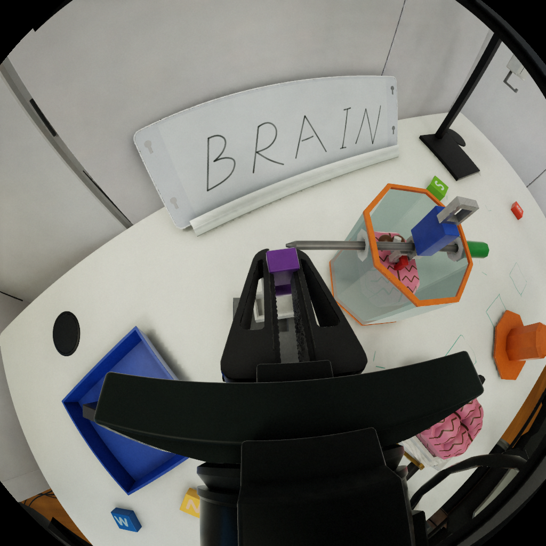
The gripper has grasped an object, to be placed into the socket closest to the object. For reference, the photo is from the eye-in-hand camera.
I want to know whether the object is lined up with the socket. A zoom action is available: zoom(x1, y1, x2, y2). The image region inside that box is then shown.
zoom(210, 230, 330, 350)
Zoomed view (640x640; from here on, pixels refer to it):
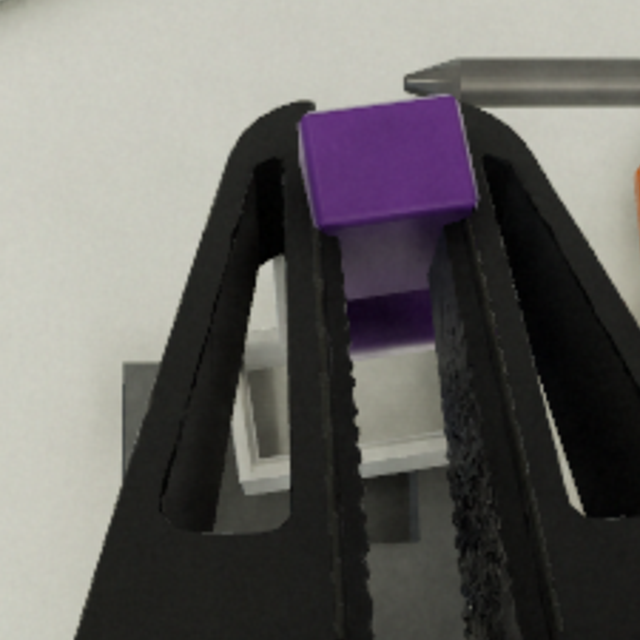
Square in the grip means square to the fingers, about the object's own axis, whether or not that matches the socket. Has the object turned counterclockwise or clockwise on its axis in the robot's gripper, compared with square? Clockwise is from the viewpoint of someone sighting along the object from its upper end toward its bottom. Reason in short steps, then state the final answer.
Across its bottom, its midline runs from (235,426) to (463,392)
Square in the fingers, that would run from (234,413) to (465,405)
So it's rolled about 7° counterclockwise
Answer: counterclockwise
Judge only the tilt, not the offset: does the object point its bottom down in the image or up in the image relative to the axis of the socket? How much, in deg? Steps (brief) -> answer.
Bottom at (350,409)
50 mm back along its center line: (362,330)
If it were straight, that would be at (365,337)
The difference has a component of 7.0 px up in the image
At about 7.74 px/mm, that's 7.0 / 7.74 = 0.9 mm
Its upper end leans asin(0.9 / 50) = 1° that way, so its bottom points down in the image
Answer: down, 1°
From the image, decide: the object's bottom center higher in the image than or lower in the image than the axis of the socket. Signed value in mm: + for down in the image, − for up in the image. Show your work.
Bottom at (350,409), socket at (296,468)
Gap along the axis ≈ 7.0 mm
Pushed straight in, it lands at (348,417)
Its miss has a component of 51.8 px up in the image
Scale that way ≈ 5.85 px/mm
Offset = 51.8 / 5.85 = 8.9 mm
Answer: -8.9
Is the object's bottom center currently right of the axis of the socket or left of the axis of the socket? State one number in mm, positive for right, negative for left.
8.7
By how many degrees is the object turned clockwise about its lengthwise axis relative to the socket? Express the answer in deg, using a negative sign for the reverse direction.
-7
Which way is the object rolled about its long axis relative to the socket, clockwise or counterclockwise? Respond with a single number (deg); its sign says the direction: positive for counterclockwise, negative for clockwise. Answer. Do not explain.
7
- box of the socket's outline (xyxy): [176, 390, 420, 547]
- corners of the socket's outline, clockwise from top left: (176,395), (413,390), (420,542), (176,547)
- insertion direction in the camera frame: [-0.03, 0.32, 0.95]
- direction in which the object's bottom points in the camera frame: [-0.02, 0.34, 0.94]
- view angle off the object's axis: 12°
